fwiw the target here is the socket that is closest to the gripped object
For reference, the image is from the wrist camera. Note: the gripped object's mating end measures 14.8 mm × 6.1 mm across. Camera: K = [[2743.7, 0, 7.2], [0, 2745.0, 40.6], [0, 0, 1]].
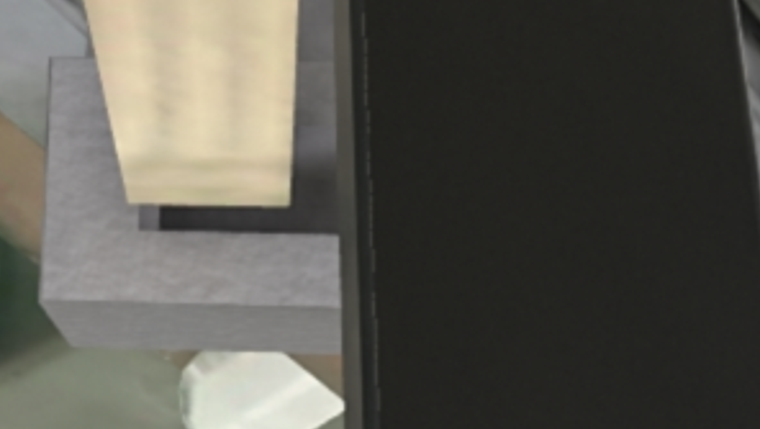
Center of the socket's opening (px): (241, 178)
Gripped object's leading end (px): (210, 172)
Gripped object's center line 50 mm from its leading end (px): (201, 18)
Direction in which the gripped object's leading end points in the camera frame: [0.08, 0.27, 0.96]
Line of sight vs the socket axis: 10 deg
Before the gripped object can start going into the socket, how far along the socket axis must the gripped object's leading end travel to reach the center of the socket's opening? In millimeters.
Can't tell exactly from nearly end-on: roughly 0 to 9 mm. A look from the side would help.
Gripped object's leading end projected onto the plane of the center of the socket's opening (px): (211, 178)
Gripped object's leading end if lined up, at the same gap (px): (241, 172)
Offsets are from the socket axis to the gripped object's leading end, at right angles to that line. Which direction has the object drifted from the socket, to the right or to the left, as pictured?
It has drifted to the left.
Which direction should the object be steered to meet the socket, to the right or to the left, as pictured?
It should be steered to the right.
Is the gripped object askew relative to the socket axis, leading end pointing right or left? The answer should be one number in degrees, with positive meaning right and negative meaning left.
-1
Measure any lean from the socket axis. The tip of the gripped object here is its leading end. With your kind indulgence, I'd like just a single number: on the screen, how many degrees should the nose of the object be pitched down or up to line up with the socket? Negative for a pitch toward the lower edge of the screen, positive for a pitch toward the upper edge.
+3°
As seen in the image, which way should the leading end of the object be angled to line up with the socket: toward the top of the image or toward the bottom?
top
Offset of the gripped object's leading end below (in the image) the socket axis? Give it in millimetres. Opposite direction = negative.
0
